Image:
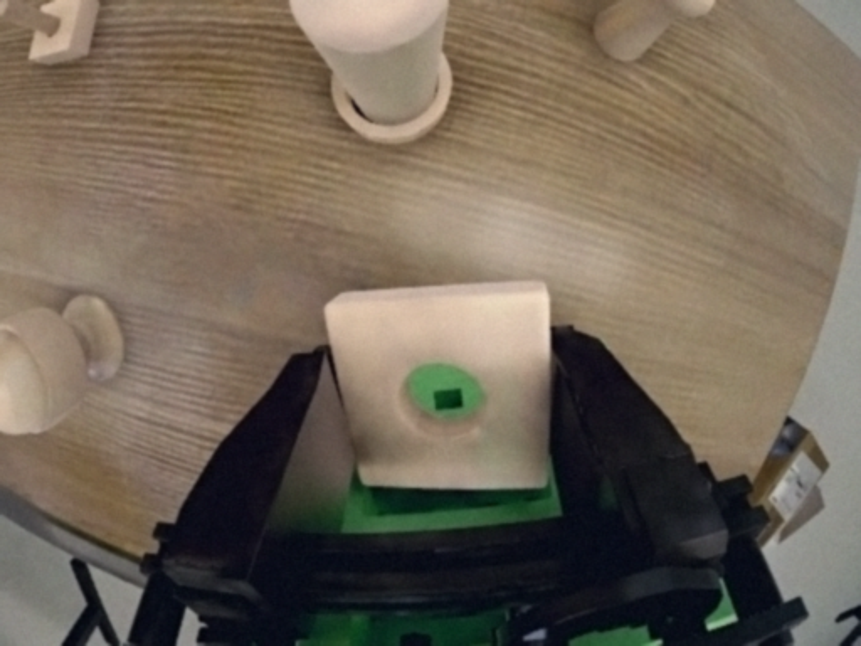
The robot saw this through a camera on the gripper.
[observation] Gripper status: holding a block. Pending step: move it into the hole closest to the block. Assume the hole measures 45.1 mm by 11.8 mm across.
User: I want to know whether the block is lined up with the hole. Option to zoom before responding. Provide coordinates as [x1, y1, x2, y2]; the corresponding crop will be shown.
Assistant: [270, 240, 590, 560]
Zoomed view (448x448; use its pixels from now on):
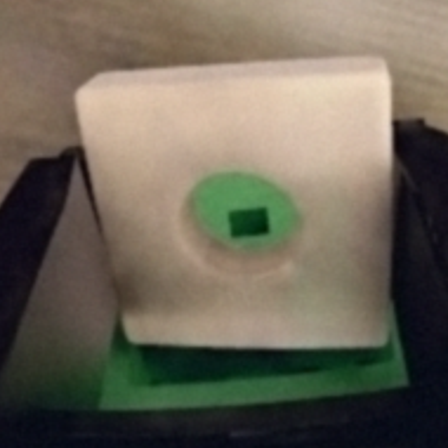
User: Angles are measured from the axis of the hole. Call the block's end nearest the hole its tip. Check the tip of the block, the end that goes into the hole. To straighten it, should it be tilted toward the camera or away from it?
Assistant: Away from it
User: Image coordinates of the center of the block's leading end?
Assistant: [256, 332]
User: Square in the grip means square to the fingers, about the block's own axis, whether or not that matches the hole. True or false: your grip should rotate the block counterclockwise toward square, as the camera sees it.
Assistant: True
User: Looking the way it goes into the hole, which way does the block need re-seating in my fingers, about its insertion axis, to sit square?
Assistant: Counterclockwise
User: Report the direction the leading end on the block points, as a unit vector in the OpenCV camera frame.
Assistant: [0.12, 0.94, 0.31]
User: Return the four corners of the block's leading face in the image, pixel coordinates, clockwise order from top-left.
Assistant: [142, 311], [386, 312], [388, 349], [125, 345]
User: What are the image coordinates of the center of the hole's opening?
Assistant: [258, 349]
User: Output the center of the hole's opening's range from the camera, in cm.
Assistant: 10.7 cm
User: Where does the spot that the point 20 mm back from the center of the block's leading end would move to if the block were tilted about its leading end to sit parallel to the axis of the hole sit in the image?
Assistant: [246, 248]
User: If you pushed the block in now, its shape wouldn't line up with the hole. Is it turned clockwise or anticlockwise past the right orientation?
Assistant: It's turned clockwise past it.
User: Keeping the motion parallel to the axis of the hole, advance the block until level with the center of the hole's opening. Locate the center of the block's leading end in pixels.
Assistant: [258, 347]
